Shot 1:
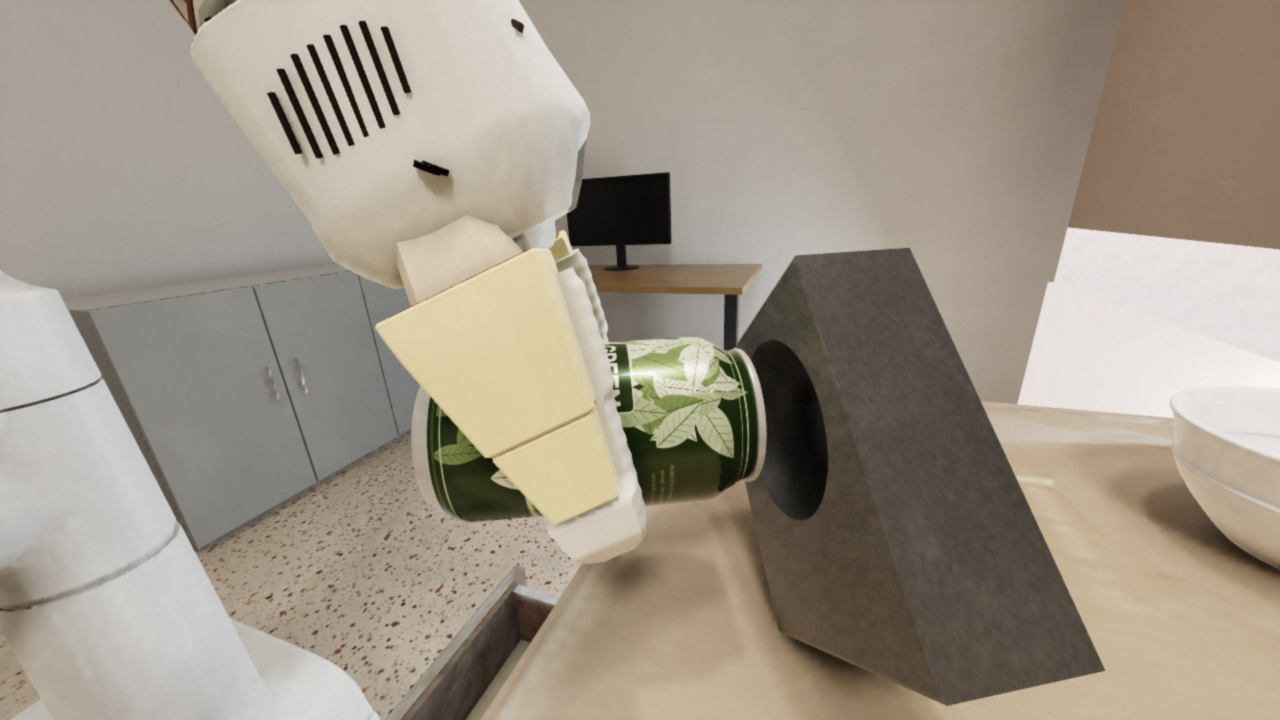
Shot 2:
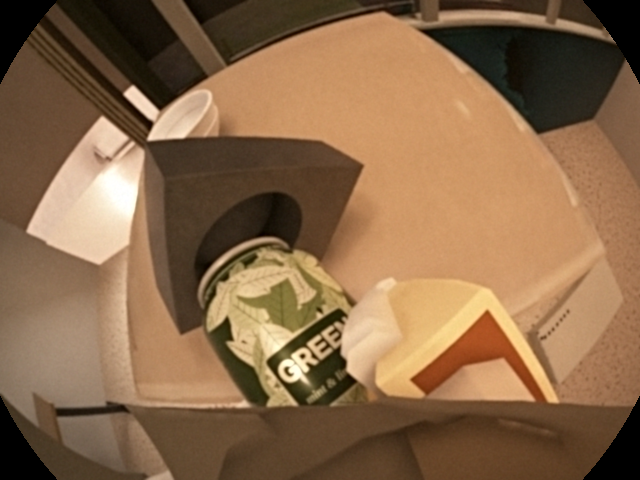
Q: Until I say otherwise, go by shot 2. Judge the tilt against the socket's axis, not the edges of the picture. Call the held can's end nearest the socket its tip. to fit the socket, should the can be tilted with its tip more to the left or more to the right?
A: left
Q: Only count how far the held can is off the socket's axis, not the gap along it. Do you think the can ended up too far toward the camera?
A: No
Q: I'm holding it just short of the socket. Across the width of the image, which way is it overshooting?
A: To the left.
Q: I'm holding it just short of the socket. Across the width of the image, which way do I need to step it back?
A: To the right.
